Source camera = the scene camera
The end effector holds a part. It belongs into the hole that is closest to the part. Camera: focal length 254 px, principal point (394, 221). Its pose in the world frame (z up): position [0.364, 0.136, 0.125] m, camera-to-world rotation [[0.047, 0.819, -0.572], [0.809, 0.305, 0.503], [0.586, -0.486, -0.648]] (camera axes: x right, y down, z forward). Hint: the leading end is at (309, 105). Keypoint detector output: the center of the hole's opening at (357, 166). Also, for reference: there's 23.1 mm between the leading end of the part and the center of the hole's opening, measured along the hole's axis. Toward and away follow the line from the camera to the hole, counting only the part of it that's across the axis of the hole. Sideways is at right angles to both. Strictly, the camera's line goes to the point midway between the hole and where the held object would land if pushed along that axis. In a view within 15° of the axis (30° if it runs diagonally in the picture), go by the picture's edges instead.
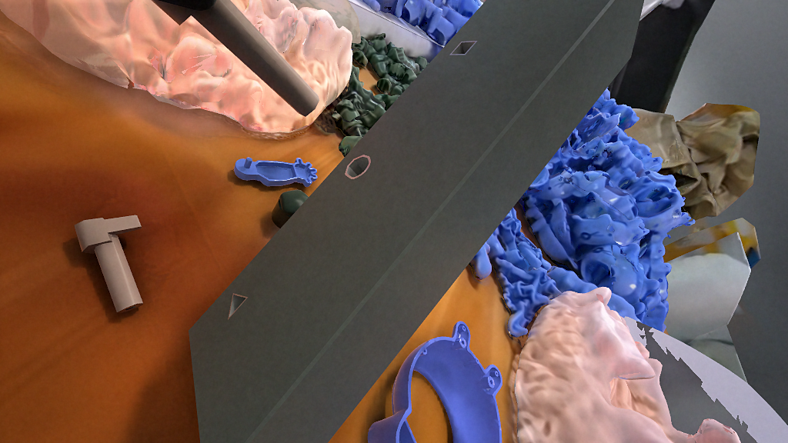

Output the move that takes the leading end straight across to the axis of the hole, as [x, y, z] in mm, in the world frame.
[-2.2, -1.0, -1.9]
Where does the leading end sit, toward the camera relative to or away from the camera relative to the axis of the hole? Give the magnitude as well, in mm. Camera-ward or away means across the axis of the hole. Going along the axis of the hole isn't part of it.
toward, 2.9 mm
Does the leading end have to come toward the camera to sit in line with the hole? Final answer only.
no
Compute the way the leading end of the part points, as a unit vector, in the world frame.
[-0.13, 0.90, -0.42]
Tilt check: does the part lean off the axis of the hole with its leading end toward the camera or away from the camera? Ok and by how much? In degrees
away, 6 deg
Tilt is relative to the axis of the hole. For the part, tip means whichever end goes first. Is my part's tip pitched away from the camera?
Yes.
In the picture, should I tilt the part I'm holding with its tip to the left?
Yes
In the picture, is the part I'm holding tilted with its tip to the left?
No
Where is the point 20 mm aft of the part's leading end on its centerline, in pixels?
(223, 20)
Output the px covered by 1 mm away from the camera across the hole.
1.8
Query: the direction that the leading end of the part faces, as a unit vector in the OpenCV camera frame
[0.47, 0.37, 0.80]
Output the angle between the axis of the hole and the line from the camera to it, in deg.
57 deg
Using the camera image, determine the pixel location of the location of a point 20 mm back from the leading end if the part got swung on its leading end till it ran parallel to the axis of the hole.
(229, 12)
